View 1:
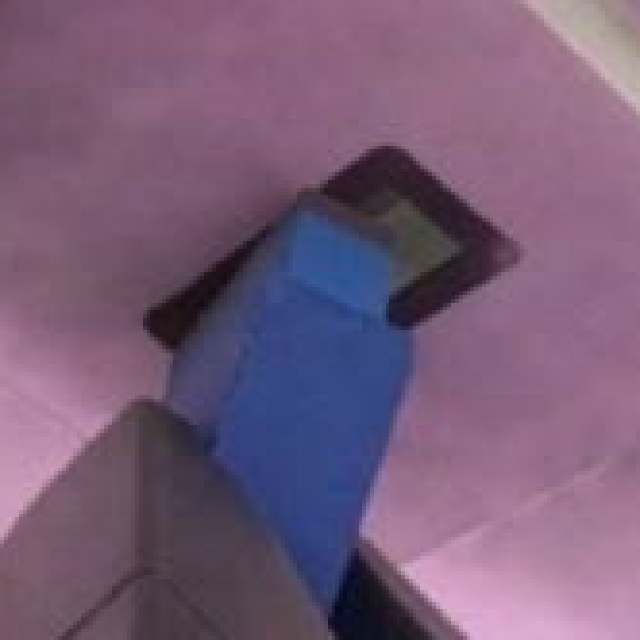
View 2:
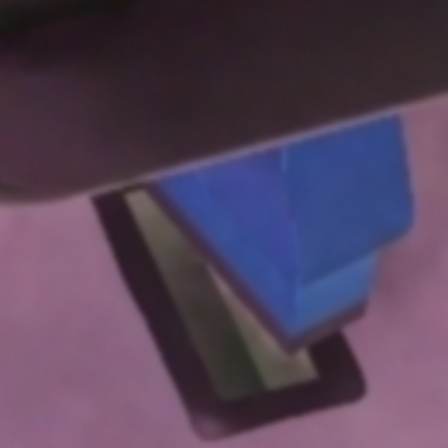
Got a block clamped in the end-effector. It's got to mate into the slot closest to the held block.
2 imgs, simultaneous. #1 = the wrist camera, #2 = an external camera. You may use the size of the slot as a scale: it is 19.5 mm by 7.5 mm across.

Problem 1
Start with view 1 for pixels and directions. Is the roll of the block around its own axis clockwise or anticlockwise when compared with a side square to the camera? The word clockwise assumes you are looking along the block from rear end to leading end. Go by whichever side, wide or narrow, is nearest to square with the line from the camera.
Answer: clockwise
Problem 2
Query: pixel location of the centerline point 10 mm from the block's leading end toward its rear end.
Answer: (256, 410)
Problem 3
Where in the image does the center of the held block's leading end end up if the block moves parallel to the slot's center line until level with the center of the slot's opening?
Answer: (284, 280)
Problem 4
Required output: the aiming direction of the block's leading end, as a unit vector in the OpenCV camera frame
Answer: [0.06, -0.68, 0.73]
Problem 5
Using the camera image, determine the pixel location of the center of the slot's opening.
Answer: (323, 291)
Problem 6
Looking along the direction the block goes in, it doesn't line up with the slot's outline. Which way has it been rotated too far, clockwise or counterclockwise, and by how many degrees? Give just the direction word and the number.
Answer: counterclockwise 15
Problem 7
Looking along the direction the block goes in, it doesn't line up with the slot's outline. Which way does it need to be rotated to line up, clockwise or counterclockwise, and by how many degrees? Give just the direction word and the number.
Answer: clockwise 15
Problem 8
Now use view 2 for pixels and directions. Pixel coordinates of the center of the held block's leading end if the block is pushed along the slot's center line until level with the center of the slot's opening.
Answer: (245, 258)
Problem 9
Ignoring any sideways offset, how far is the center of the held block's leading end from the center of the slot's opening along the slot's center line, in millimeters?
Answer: 1.5 mm
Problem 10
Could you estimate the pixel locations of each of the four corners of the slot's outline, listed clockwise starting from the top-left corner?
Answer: (118, 186), (220, 161), (324, 377), (220, 403)
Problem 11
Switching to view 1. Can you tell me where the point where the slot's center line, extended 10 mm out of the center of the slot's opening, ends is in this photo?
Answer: (302, 403)
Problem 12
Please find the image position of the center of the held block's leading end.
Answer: (280, 296)
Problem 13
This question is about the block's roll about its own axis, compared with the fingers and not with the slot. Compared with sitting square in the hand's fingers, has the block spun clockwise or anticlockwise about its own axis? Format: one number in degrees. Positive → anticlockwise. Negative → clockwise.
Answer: 13
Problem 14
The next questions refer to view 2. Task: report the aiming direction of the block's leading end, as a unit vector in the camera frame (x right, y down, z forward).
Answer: [-0.09, 0.61, 0.79]
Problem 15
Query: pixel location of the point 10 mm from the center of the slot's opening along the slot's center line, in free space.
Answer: (234, 187)
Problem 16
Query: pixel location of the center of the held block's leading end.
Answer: (247, 244)
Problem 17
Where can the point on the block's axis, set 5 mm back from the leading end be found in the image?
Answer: (254, 198)
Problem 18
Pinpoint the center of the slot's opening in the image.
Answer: (220, 280)
